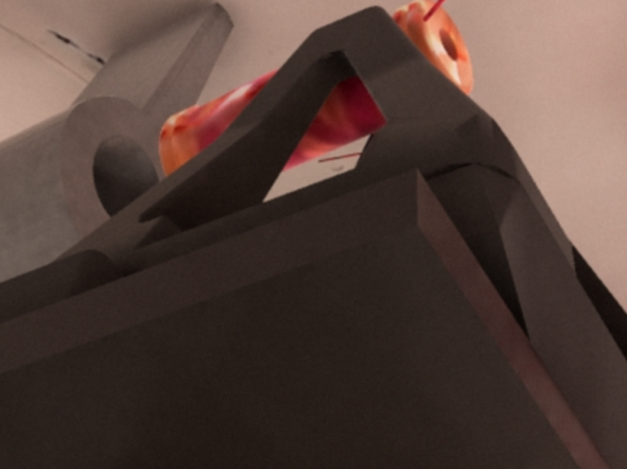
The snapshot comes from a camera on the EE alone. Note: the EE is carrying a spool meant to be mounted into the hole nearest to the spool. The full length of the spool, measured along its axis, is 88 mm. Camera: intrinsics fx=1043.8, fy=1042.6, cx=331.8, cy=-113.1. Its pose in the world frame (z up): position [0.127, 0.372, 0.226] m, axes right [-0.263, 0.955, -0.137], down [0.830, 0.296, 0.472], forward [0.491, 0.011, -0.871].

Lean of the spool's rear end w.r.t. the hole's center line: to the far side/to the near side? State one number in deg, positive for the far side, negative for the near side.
0
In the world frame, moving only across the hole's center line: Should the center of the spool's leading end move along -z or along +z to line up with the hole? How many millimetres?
-z, 3.6 mm
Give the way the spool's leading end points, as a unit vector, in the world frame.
[0.76, -0.65, 0.01]
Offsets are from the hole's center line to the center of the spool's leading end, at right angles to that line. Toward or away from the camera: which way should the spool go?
Away from the camera
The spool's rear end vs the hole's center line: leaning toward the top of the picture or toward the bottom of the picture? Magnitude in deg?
Up, 1°
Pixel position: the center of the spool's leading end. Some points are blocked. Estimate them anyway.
(187, 162)
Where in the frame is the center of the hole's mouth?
(128, 183)
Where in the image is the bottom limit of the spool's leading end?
(206, 208)
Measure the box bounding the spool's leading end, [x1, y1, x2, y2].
[155, 116, 218, 210]
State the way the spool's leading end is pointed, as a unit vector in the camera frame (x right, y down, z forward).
[-0.82, 0.44, 0.36]
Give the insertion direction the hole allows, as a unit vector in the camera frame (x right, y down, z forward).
[-0.82, 0.43, 0.36]
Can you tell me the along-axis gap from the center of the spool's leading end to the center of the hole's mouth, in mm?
18.0 mm
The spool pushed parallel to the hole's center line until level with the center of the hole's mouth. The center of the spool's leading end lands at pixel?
(119, 192)
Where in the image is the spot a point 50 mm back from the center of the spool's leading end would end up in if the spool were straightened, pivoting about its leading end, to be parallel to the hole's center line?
(403, 67)
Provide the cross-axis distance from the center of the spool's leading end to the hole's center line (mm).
3.9 mm
